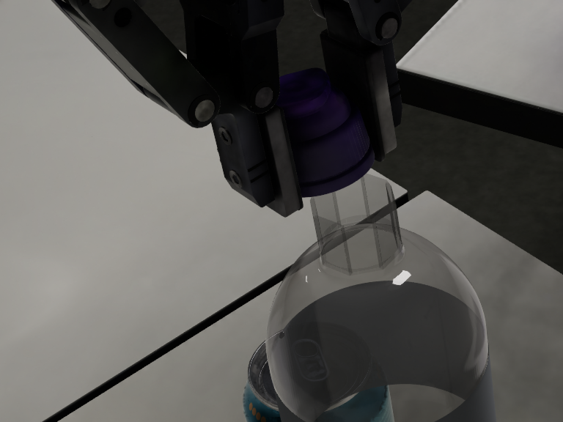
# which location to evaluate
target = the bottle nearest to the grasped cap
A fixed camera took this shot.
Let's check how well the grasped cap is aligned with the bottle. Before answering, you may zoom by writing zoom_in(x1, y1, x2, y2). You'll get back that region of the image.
zoom_in(190, 50, 470, 330)
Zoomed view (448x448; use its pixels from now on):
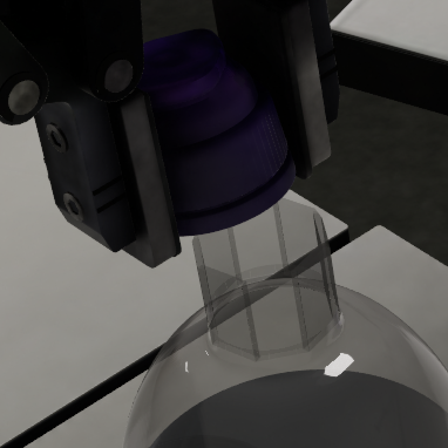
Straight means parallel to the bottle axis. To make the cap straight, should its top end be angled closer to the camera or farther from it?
It should be angled closer to the camera.
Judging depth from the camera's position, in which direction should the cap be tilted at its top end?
Toward the camera's position
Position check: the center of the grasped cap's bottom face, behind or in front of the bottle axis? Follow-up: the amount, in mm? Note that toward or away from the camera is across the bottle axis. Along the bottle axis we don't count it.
0.6 mm in front
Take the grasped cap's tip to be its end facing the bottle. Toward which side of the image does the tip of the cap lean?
Right
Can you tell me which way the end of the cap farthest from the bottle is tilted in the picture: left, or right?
Left
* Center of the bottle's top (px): (258, 238)
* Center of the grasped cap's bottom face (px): (212, 192)
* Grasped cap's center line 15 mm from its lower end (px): (190, 122)
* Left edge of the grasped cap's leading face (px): (128, 215)
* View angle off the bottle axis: 52 deg
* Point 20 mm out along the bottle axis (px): (244, 154)
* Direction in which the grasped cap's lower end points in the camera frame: [0.28, 0.84, 0.47]
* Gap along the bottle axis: 13.1 mm
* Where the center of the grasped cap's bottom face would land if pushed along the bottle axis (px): (222, 247)
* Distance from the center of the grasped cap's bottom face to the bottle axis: 7.1 mm
